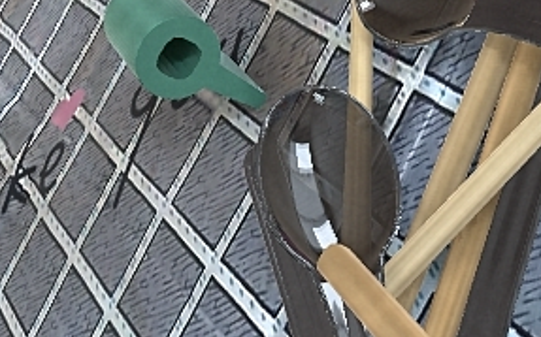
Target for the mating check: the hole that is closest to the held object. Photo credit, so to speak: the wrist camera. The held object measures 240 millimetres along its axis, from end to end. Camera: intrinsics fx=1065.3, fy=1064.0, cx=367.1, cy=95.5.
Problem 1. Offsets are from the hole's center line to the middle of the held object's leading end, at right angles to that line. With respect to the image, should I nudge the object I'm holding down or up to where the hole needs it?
down
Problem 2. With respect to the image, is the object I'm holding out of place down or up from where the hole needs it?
up
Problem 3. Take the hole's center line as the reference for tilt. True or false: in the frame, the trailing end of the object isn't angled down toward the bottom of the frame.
True
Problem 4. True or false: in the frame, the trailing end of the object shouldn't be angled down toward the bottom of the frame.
False
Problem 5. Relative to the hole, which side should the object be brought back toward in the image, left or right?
Right
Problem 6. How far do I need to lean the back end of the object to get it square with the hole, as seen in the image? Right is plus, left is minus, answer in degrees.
2°
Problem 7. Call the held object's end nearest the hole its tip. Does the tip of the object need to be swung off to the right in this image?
No.
